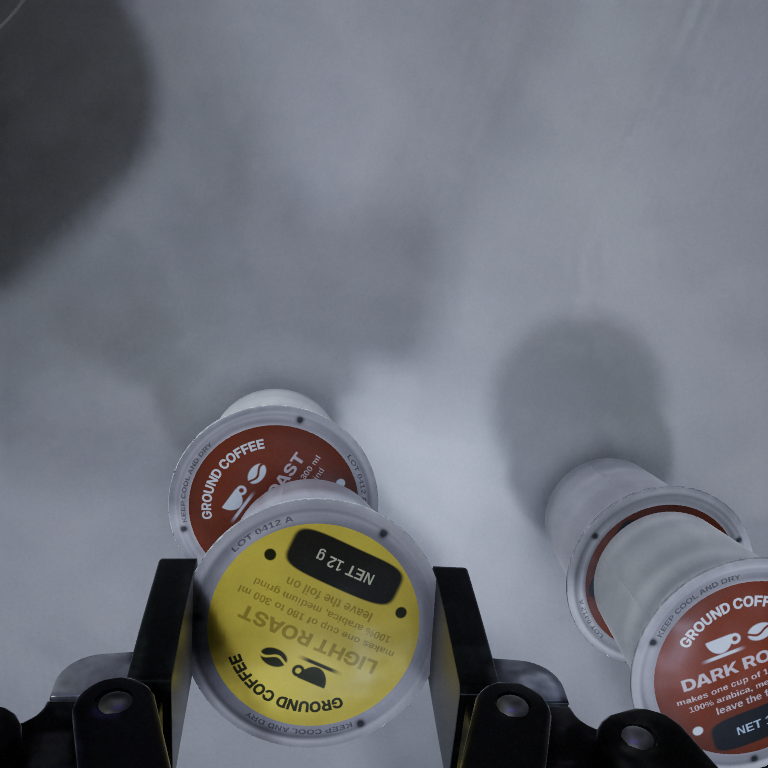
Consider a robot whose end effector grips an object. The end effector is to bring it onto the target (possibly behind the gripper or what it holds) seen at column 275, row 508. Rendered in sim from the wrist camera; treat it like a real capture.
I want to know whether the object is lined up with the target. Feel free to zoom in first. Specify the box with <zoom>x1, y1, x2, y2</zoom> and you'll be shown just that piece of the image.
<zoom>60, 348, 480, 768</zoom>
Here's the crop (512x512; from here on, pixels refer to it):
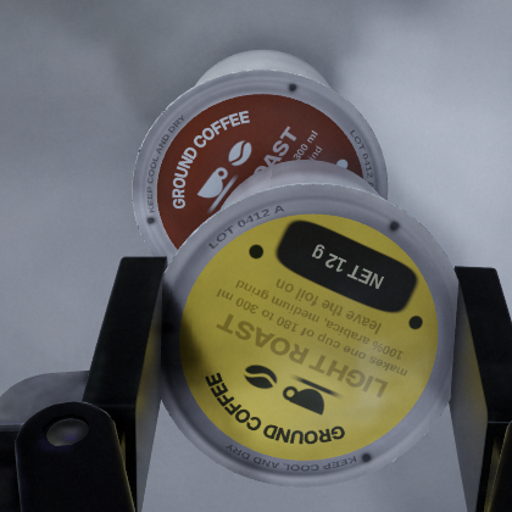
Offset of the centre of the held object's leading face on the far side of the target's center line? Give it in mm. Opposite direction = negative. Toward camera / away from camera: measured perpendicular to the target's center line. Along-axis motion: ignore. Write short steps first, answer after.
Leading end at (303, 249), target at (262, 196)
Gap along the axis ≈ 2.4 mm
Pushed straight on, it lands at (303, 244)
Its miss has a component of 50.3 px further from the camera
Scale that way ≈ 4.7 px/mm
Offset = 50.3 / 4.7 = 10.7 mm
Answer: 10.7
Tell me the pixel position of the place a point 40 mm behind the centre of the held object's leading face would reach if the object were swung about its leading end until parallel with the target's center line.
(311, 350)
